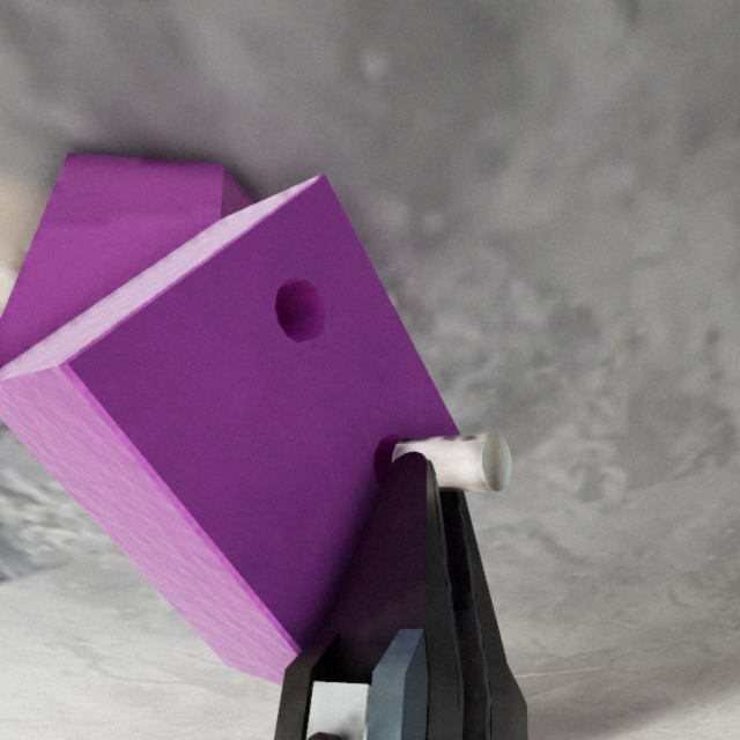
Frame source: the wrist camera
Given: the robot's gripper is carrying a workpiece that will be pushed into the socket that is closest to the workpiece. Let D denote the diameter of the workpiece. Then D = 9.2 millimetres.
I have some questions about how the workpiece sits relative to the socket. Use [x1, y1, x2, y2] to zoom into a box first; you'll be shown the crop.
[350, 370, 580, 600]
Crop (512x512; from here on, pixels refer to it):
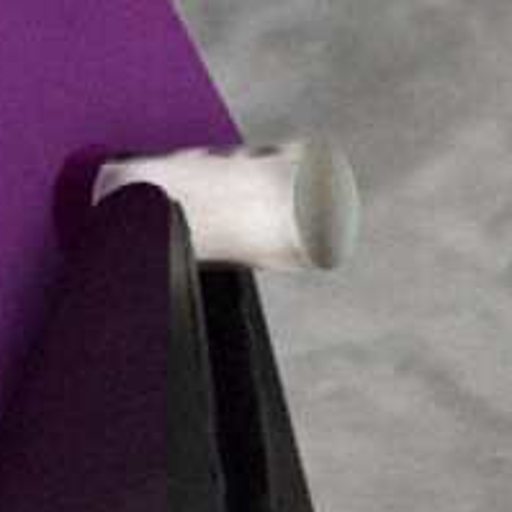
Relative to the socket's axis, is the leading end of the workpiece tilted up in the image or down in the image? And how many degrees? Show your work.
Leading end at x=129, y=208
10 mm back along its center line: x=235, y=206
If it were straight, that would be at x=236, y=208
The difference has a component of 1.8 px up in the image
At about 13.68 px/mm, that's 1.8 / 13.68 = 0.1 mm
Its rear end leans asin(0.1 / 10) = 1° that way, so its leading end points down in the image
Answer: 1° down
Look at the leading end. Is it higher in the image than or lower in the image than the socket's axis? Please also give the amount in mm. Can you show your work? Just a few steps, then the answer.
Leading end at x=129, y=208, socket at x=94, y=209
Gap along the axis ≈ 1.6 mm
Pushed straight in, it lands at x=113, y=208
Its miss has a component of 0.6 px up in the image
Scale that way ≈ 12.82 px/mm
Offset = 0.6 / 12.82 = 0.0 mm
Answer: 0.0 mm
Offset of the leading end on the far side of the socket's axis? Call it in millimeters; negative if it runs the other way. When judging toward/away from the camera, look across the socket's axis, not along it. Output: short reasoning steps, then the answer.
Leading end at x=129, y=208, socket at x=94, y=209
Gap along the axis ≈ 1.6 mm
Pushed straight in, it lands at x=113, y=208
Its miss has a component of 19.2 px farther from the camera
Scale that way ≈ 7.92 px/mm
Offset = 19.2 / 7.92 = 2.4 mm
Answer: 2.4
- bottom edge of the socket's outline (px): x=94, y=276
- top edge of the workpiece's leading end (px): x=128, y=150
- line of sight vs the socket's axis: 51°
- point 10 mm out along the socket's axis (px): x=200, y=209
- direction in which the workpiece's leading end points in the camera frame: [-0.74, 0.12, 0.66]
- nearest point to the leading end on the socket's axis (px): x=110, y=209
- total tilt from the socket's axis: 1°
